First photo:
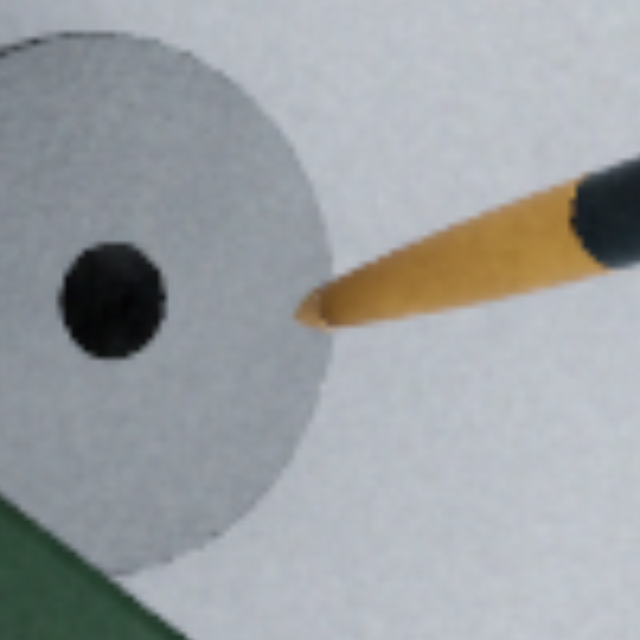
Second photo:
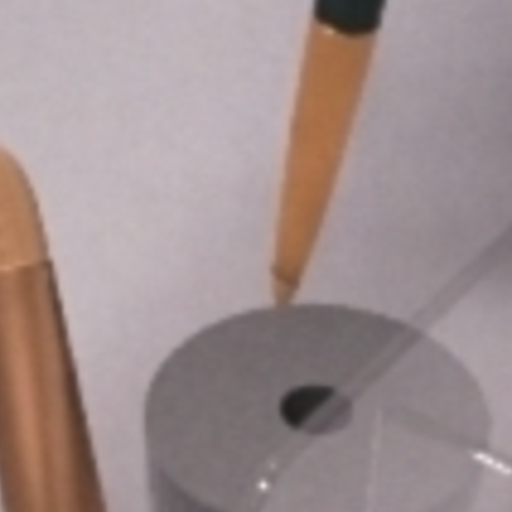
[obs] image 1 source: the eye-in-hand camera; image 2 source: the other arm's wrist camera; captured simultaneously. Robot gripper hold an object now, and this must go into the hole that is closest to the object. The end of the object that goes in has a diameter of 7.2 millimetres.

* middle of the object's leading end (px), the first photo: (293, 318)
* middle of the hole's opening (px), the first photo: (113, 301)
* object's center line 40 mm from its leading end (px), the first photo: (594, 225)
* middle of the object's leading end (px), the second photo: (279, 310)
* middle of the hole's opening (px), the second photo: (316, 409)
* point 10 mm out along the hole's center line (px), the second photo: (321, 351)
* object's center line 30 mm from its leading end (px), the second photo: (324, 111)
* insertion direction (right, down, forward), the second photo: [0.00, 0.67, 0.74]
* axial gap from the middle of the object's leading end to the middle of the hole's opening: 17.6 mm
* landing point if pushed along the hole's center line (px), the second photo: (273, 415)
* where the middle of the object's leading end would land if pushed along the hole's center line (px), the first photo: (170, 326)
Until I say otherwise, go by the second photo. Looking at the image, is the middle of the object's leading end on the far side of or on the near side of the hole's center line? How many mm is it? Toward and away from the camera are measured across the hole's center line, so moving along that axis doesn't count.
near side, 1.7 mm
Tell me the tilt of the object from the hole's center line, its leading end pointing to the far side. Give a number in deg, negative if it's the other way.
3.6
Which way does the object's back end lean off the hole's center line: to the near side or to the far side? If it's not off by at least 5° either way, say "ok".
ok
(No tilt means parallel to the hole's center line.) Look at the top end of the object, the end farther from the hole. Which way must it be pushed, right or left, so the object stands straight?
Left
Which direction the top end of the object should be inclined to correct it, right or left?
It should be inclined to the left.
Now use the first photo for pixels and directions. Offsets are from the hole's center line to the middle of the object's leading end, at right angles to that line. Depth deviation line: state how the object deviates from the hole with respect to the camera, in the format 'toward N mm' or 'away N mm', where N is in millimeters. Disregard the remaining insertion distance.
away 5.4 mm
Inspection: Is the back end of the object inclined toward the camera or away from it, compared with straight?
The back end is inclined 3.1° toward the camera.
